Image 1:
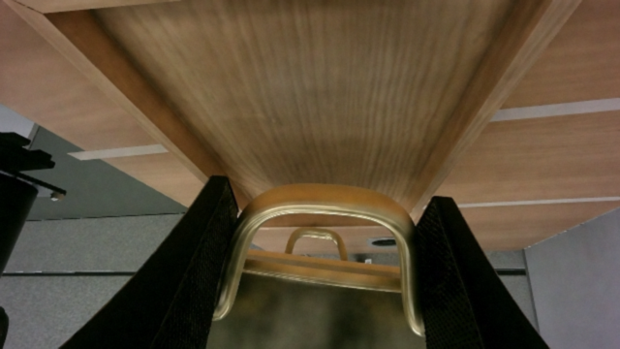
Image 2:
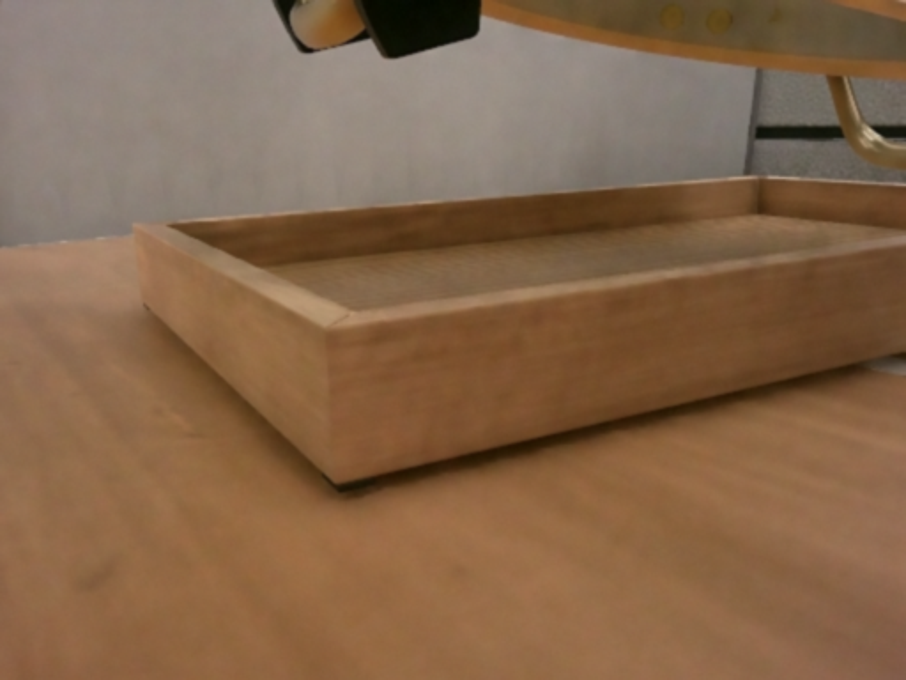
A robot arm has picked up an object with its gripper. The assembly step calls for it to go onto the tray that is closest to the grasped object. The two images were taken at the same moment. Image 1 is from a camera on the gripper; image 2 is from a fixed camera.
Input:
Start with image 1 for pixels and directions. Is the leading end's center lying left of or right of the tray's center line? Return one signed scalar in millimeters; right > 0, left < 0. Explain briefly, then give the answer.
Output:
Leading end at (321, 217), tray at (319, 177)
Gap along the axis ≈ 25.7 mm
Pushed straight on, it lands at (322, 178)
Its miss has a component of 2.3 px right
Scale that way ≈ 1.58 px/mm
Offset = 2.3 / 1.58 = 1.5 mm
=> 1.5
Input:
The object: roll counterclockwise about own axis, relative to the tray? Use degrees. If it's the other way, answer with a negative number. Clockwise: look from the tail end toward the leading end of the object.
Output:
-7
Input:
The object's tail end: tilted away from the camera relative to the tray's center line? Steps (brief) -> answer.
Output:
If it were straight, the object would be seen about 74° from end-on
It's seen about 84° from end-on
Its tail end leans 84 - 74 = 10° away from the camera, so its leading end points towards the camera
=> yes
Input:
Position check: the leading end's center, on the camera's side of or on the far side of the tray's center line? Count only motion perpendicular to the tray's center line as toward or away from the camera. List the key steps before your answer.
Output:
Image 1: leading end at (321, 217), tray at (319, 177)
Image 2: leading end at (656, 119), tray at (652, 212)
Let g be the gap along the axis, d the offset away from image 1's camera, and s the offset to the right in image 1
s ≈ 1.4 mm
In image 1 it looks 24.1 mm out along the axis: 0.91 g + 0.41 d = 24.1
In image 2 it looks 0.3 mm across the axis (right is positive): 0.79 d - 0.61 s = 0.3
Solving: g = 25.8 mm, d = 1.5 mm
=> far side
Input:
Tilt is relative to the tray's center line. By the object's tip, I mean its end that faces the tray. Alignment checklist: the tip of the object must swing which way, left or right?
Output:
left
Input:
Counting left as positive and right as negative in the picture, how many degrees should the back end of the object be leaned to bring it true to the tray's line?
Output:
-6°
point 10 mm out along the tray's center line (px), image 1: (319, 192)
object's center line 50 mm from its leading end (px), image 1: (312, 306)
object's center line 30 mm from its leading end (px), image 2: (683, 7)
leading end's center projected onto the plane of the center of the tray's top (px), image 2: (653, 211)
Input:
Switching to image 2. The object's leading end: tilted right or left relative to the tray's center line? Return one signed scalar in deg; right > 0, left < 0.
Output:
-12
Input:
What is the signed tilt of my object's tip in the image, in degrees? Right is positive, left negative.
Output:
-12°
